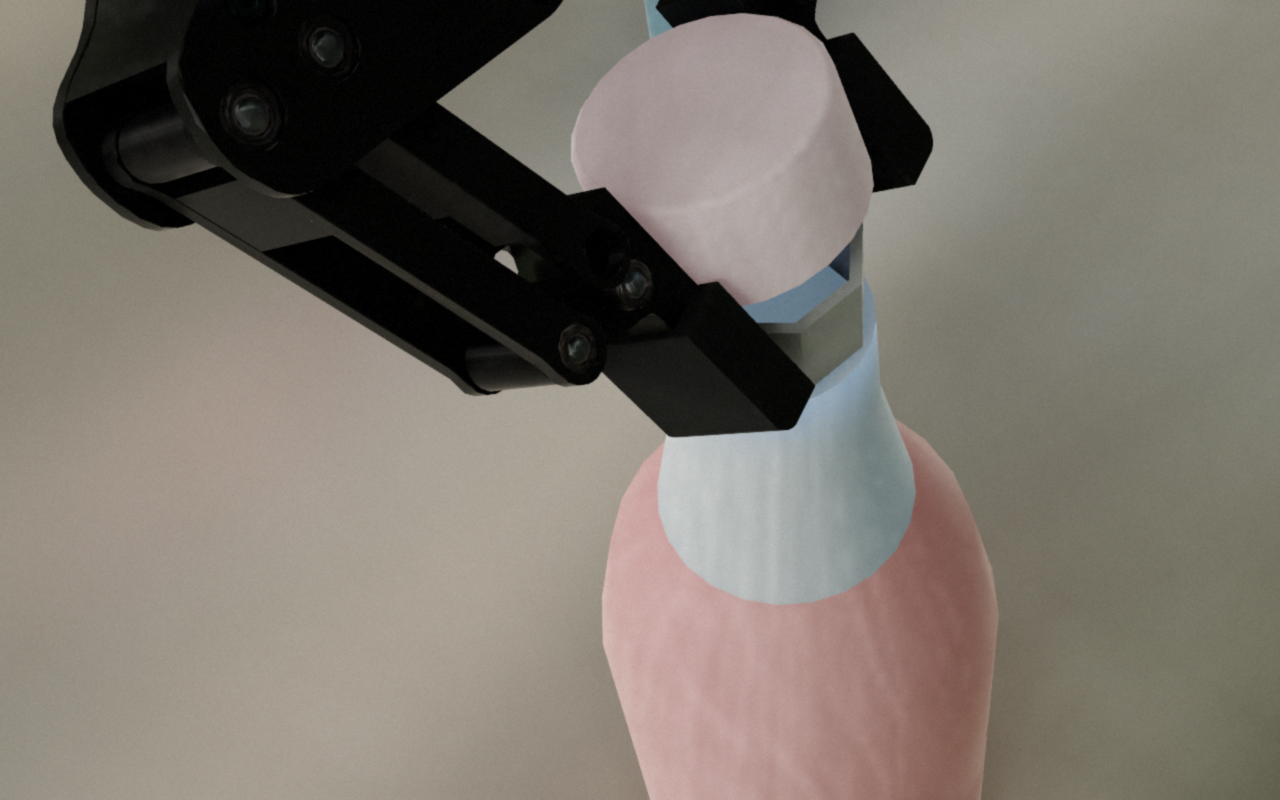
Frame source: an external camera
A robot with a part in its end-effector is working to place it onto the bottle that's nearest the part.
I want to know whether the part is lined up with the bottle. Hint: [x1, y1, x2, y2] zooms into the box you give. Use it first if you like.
[580, 30, 950, 400]
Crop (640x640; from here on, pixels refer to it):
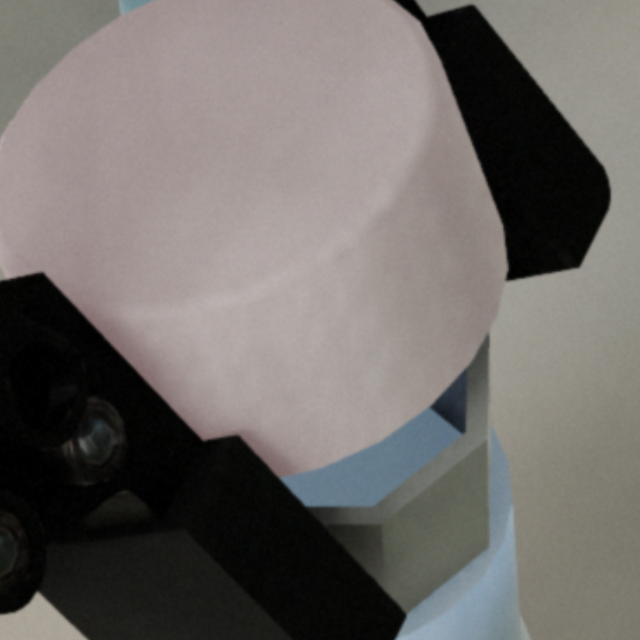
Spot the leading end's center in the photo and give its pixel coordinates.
(283, 304)
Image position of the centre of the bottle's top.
(314, 381)
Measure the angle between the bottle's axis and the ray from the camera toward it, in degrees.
37
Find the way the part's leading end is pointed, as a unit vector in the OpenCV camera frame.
[0.34, 0.59, 0.73]
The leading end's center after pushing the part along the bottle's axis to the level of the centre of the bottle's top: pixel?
(289, 368)
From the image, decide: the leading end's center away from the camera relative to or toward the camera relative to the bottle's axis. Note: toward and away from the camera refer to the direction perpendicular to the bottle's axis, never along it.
Away
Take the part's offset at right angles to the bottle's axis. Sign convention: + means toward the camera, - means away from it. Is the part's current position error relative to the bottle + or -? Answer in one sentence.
The error is -.
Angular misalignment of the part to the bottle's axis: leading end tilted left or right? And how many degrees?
13 deg right
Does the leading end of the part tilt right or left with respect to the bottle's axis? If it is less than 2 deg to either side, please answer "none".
Right
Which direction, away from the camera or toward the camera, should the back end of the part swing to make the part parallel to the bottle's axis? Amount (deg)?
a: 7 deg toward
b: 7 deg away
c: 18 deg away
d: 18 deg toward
a
